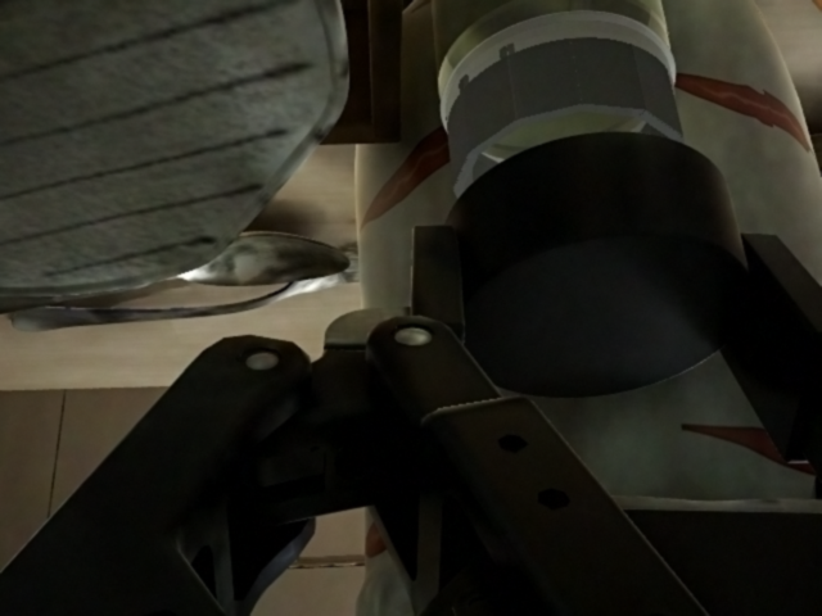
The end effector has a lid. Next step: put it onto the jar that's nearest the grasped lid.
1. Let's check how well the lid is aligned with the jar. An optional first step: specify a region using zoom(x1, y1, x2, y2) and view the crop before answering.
zoom(300, 0, 770, 470)
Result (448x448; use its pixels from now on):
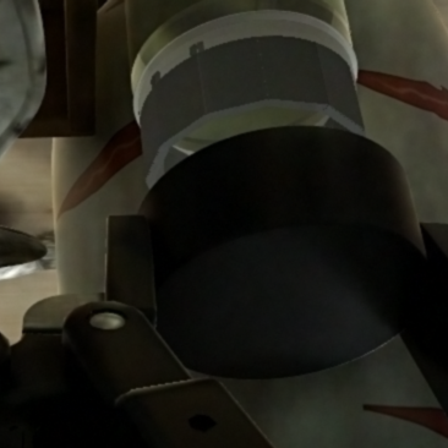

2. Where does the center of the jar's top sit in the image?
(257,173)

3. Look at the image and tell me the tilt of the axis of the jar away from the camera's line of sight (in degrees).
55

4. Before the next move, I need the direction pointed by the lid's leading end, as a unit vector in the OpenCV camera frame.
[-0.03, -0.82, 0.57]

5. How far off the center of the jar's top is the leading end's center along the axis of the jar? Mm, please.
16.4 mm

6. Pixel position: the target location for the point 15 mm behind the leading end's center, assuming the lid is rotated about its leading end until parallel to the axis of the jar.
(280,293)

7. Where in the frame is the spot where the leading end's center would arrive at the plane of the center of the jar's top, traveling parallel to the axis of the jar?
(257,149)

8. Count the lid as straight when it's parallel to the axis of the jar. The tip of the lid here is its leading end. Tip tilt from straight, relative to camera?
6° away from the camera.

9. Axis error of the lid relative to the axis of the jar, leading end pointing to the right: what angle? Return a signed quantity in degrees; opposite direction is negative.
-1

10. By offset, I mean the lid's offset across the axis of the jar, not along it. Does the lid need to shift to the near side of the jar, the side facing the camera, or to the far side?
far
